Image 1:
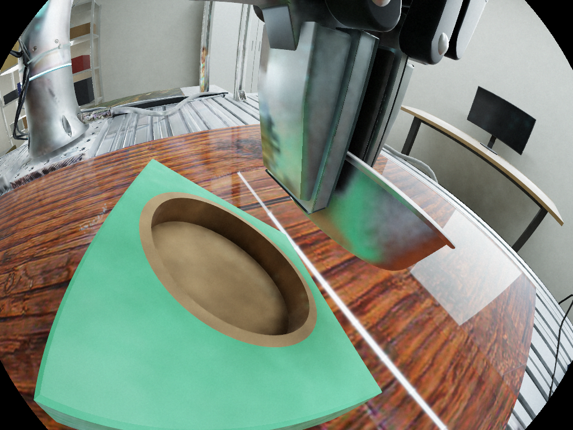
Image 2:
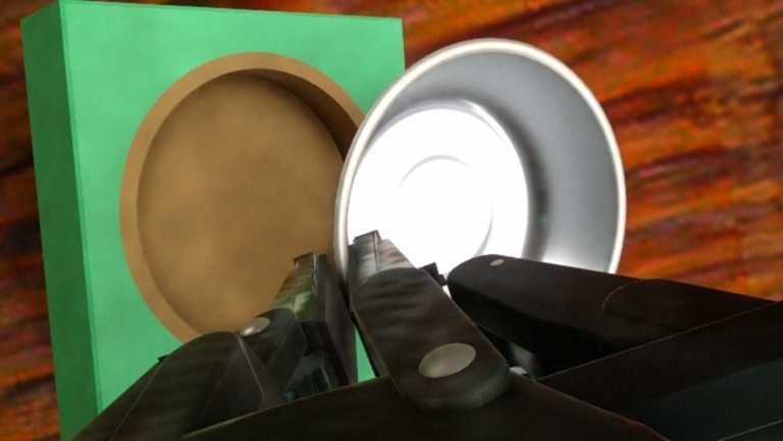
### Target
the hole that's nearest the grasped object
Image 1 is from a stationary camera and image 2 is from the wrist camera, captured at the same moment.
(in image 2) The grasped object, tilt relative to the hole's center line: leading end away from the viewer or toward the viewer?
Away

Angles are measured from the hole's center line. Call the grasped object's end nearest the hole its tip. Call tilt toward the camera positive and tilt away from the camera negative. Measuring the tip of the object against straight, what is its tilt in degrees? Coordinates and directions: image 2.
-8°

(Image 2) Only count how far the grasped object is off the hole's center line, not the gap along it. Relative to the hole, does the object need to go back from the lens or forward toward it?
Forward toward the lens, 25.5 mm.

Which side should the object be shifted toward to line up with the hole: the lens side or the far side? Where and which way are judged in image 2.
the lens side

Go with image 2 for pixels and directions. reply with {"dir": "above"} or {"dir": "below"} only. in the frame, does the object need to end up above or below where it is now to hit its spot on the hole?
{"dir": "above"}

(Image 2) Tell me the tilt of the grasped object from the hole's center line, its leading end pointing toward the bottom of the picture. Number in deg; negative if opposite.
-6

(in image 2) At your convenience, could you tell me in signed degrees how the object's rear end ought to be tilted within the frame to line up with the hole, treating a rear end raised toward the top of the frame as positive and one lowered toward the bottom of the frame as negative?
+6°

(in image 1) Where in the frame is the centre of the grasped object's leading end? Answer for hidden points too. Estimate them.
(341, 222)

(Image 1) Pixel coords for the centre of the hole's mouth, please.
(238, 255)

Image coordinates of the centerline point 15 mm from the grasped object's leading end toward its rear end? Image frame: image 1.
(365, 191)

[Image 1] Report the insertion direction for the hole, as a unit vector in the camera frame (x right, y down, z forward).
[-0.62, 0.76, 0.20]

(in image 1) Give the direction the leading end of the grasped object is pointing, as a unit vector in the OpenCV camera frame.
[-0.53, 0.77, 0.34]

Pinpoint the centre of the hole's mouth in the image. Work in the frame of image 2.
(270, 209)

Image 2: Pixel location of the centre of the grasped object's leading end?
(438, 212)

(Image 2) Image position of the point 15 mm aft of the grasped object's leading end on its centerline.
(477, 219)

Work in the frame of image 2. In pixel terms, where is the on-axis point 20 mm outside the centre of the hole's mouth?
(317, 209)

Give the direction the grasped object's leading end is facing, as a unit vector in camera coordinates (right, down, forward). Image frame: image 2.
[-0.52, -0.10, 0.85]

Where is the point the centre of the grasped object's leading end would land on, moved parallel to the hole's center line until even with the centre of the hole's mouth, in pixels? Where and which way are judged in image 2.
(355, 212)

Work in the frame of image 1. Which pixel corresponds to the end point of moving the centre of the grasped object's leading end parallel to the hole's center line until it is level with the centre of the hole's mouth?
(290, 280)

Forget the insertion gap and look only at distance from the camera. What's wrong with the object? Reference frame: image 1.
Too far from the camera.

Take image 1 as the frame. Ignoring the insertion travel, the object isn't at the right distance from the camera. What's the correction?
Bring it closer to the camera.

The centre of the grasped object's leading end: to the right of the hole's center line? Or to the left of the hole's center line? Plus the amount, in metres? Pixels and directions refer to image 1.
0.0216 m right

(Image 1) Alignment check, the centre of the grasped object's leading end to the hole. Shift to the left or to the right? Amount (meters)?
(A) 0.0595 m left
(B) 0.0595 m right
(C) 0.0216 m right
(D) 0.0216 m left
D
